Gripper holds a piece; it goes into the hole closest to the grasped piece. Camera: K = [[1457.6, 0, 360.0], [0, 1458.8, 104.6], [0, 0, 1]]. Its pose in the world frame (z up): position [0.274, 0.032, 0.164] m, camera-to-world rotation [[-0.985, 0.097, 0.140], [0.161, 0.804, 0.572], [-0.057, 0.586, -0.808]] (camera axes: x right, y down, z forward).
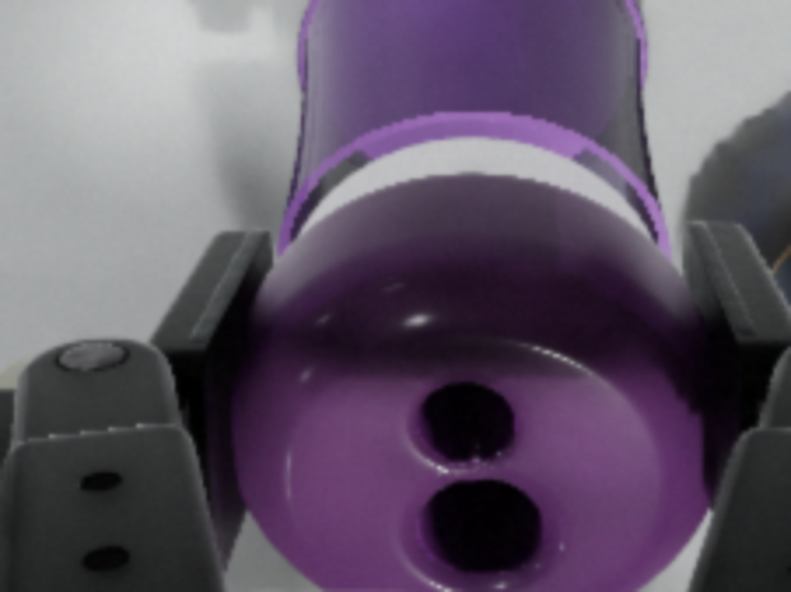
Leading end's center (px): (473, 303)
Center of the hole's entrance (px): (472, 268)
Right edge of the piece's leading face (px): (665, 304)
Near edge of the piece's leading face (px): (472, 137)
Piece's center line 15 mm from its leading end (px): (473, 393)
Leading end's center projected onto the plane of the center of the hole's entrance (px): (473, 251)
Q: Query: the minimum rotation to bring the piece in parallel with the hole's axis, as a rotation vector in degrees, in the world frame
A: [-9, 0, 0]
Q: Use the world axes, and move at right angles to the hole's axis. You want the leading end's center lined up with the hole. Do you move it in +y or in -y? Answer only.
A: +y
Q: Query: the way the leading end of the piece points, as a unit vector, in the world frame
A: [0.01, 0.15, -0.99]
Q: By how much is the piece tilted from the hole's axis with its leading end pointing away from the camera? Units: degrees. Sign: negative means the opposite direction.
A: 9
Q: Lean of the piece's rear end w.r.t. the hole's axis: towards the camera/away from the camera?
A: Towards
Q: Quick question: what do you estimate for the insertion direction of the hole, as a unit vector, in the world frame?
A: [0.00, 0.00, -1.00]
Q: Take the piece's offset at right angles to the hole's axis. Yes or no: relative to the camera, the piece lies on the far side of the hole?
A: No
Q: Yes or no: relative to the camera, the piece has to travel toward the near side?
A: No
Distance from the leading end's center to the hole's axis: 2.5 mm
